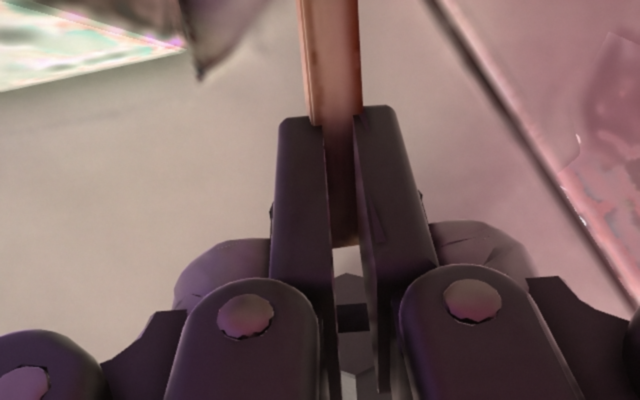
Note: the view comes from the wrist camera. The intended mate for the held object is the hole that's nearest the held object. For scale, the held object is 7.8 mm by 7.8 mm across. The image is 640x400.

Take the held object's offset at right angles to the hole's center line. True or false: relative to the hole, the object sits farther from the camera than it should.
False
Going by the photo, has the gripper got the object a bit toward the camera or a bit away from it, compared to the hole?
A bit toward the camera, 6 mm.
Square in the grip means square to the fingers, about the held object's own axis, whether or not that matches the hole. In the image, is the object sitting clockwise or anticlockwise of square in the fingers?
anticlockwise
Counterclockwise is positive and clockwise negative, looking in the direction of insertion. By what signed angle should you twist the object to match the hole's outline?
-7°
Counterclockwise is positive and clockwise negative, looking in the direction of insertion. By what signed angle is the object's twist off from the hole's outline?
+7°
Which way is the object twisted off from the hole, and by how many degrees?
Counterclockwise, 7°
